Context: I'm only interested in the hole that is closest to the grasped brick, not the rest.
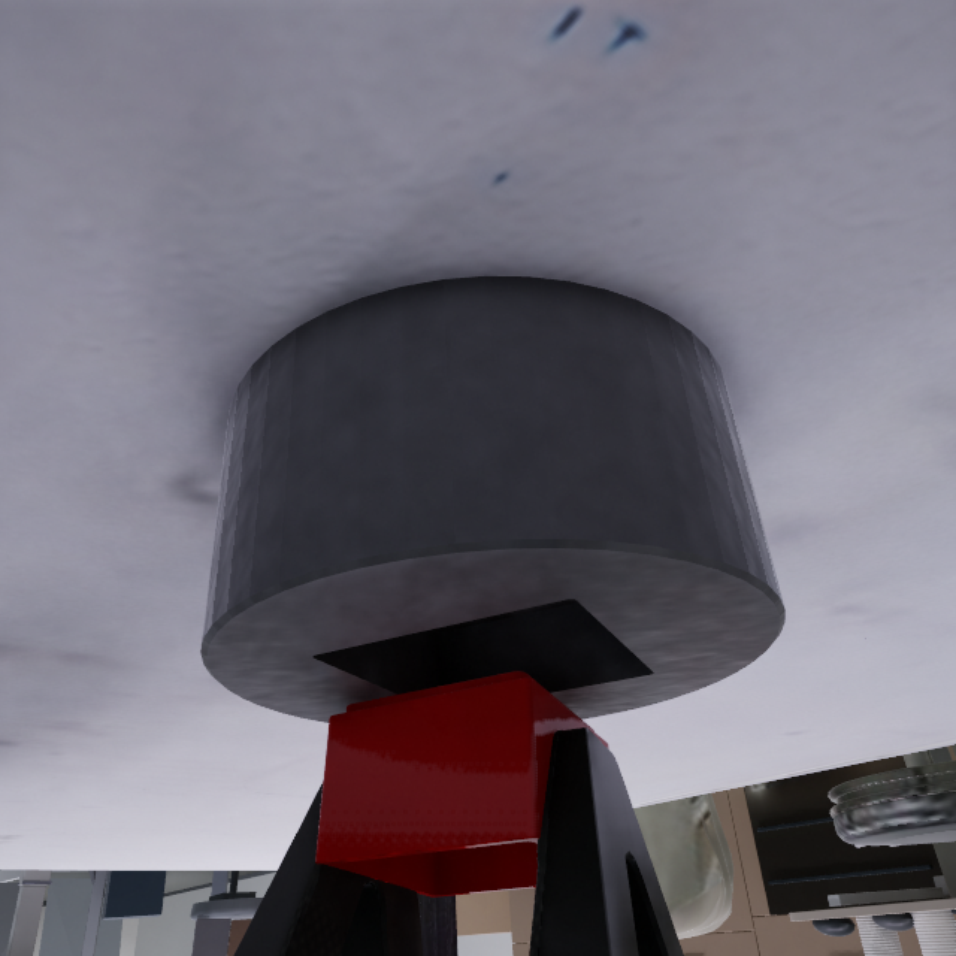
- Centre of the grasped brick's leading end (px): (475, 716)
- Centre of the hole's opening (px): (494, 665)
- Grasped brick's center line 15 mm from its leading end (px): (476, 823)
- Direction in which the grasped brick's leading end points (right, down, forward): [-0.01, -0.81, 0.58]
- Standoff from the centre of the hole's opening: 1.8 mm
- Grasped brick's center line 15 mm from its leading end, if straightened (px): (481, 825)

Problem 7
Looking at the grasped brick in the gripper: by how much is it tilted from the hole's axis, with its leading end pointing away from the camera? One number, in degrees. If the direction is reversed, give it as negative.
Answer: +6

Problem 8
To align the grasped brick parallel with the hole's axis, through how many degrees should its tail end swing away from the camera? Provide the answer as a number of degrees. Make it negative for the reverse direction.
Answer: +6

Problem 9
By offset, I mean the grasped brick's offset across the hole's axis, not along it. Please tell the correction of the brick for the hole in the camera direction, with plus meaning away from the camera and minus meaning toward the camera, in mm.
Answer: -19.1 mm

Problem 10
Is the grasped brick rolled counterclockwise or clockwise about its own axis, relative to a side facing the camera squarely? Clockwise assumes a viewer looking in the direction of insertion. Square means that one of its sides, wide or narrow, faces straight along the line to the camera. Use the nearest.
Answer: Counterclockwise

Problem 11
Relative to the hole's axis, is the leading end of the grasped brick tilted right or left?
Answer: Right

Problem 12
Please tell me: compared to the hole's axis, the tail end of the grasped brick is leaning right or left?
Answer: Left

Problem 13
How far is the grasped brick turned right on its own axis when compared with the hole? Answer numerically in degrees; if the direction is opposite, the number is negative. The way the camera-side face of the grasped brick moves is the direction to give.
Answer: -1

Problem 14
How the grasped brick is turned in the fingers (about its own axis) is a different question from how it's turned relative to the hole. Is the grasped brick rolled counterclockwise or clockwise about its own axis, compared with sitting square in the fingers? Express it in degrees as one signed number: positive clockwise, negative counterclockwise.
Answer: -1
